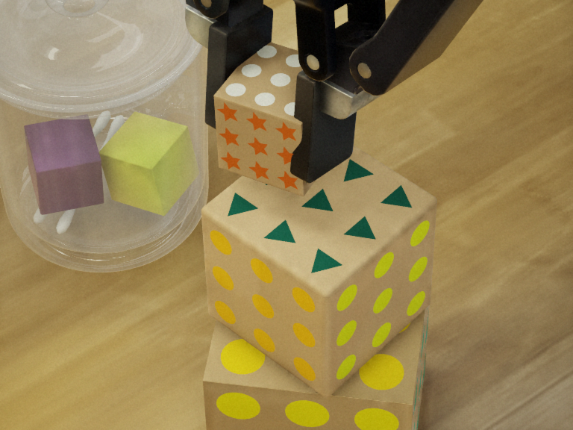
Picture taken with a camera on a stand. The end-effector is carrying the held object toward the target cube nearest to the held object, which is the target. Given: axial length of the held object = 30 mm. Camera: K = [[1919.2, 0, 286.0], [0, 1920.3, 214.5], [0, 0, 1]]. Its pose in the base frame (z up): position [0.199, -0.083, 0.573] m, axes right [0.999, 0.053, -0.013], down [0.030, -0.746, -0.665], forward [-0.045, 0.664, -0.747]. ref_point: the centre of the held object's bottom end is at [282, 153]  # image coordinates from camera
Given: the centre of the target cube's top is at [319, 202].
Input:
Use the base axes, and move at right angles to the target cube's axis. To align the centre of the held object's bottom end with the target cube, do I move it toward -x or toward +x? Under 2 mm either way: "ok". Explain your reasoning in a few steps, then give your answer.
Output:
Move to the right ≈ 11.2 mm, along [1.00, 0.06, 0.00]
Move further from the camera ≈ -0.6 mm, along [-0.06, 1.00, 0.00]
x: 11.2 × 1.0 + -0.6 × -0.06 = 11.2 mm
=> +x

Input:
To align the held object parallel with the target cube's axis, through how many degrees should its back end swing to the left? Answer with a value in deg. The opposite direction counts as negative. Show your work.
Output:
Leading end at [282, 153]
20 mm back along its center line: [281, 104]
If it were straight, that would be at [281, 107]
The difference has a component of 0.9 px to the left
At about 3.34 px/mm, that's 0.9 / 3.34 = 0.3 mm
Its back end leans asin(0.3 / 20) = 1° that way, so its leading end points to the right
=> -1

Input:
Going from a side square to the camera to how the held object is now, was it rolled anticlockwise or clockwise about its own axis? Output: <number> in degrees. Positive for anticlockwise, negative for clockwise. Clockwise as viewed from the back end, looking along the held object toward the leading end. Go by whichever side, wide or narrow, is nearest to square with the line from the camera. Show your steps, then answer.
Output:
Across its leading end, its midline runs from [240, 139] to [325, 167]
Square to the camera, that would run from [234, 155] to [330, 151]
So it's rolled about 29° clockwise
=> -29

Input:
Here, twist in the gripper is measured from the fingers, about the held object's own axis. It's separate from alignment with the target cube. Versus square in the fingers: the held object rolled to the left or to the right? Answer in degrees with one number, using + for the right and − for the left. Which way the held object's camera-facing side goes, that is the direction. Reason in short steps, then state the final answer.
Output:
Across its leading end, its midline runs from [240, 139] to [325, 167]
Square in the fingers, that would run from [247, 132] to [319, 174]
So it's rolled about 14° to the right
=> 14

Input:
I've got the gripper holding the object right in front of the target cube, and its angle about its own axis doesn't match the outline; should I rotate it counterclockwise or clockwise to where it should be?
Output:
Rotate it 15° clockwise.

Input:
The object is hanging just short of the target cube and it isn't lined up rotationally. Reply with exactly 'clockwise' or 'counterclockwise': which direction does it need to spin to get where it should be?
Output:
clockwise

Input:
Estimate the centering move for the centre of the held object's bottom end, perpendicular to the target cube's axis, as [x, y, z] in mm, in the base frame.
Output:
[11.2, 0.0, 0.0]

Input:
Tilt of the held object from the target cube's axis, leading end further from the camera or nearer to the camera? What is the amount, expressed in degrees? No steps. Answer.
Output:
Nearer, 4°
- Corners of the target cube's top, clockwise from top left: [199, 207], [312, 116], [439, 196], [326, 294]
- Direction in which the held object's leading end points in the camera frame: [0.03, 0.71, 0.70]
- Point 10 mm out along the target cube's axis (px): [319, 180]
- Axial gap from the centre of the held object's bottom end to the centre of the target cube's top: 21.7 mm
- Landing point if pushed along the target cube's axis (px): [283, 201]
